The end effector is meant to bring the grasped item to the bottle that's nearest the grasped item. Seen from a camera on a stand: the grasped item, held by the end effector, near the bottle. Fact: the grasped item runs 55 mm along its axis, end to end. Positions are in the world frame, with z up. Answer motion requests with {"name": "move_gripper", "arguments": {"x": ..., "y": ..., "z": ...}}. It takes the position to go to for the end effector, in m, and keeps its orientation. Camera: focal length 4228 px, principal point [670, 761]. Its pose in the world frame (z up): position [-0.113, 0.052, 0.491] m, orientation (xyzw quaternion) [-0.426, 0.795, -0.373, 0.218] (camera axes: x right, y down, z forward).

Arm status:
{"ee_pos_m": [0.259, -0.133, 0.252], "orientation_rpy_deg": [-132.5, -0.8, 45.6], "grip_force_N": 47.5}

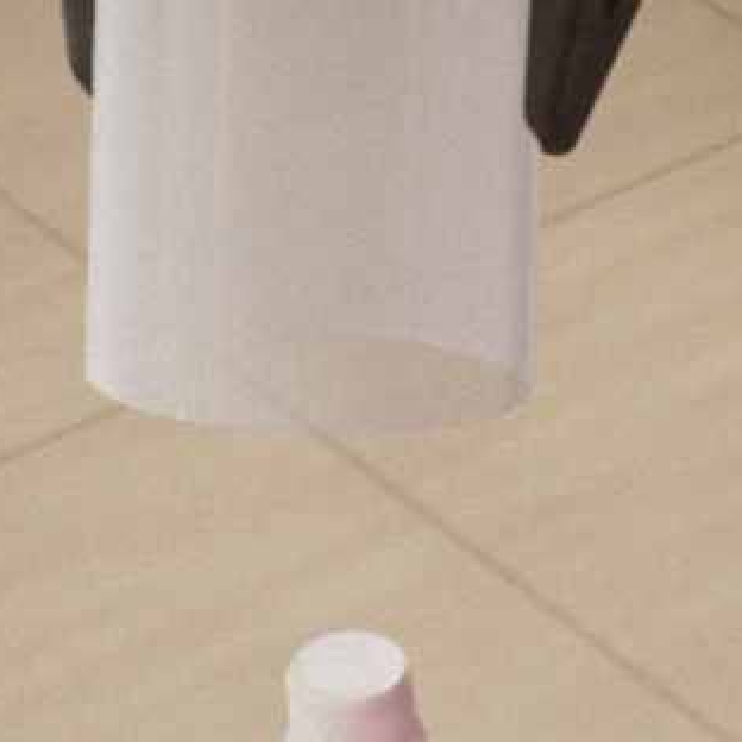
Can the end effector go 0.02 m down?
{"name": "move_gripper", "arguments": {"x": 0.259, "y": -0.133, "z": 0.232}}
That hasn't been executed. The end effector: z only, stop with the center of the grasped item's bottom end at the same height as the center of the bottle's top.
{"name": "move_gripper", "arguments": {"x": 0.259, "y": -0.133, "z": 0.214}}
